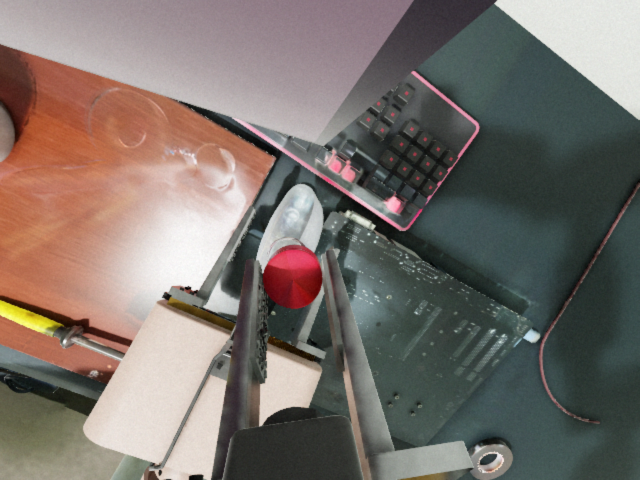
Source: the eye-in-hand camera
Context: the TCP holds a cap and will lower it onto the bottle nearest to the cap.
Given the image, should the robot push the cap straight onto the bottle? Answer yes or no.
No. Tilt the cap's back end 7.7 degrees away from the camera, pivoting on its leading end. Shift the cap 4.3 mm left and 5.0 mm away from the camera. Then guide it straight on.
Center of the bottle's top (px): [287, 265]
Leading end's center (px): [294, 272]
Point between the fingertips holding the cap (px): [293, 272]
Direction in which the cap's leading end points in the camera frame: [-0.06, -0.11, 0.99]
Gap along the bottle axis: 24.9 mm
